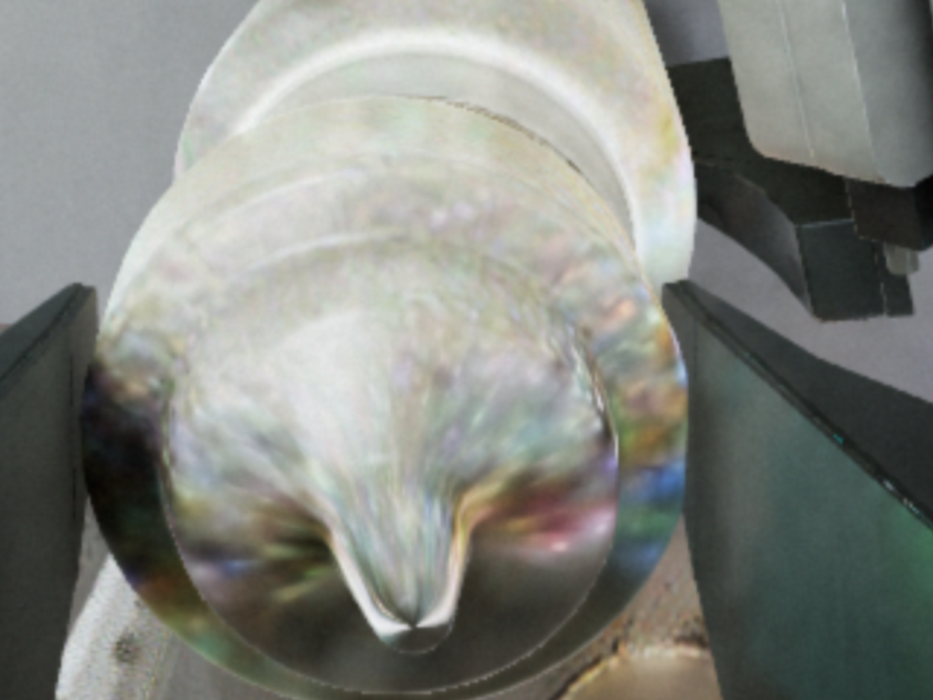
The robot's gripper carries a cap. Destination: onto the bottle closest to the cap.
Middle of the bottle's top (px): (411, 300)
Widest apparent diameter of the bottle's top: 449 px
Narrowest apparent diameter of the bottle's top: 401 px
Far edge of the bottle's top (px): (373, 491)
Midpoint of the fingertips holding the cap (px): (382, 413)
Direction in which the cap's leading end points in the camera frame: [0.03, -0.25, 0.97]
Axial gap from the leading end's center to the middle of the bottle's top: 14.2 mm
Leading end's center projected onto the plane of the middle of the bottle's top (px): (391, 298)
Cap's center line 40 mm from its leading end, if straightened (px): (328, 593)
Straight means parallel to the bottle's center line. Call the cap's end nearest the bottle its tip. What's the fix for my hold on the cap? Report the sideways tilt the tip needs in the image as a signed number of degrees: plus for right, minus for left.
7°
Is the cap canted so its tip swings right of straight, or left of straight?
Left
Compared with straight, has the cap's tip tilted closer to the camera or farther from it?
Farther from the camera.
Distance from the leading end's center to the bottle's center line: 2.4 mm
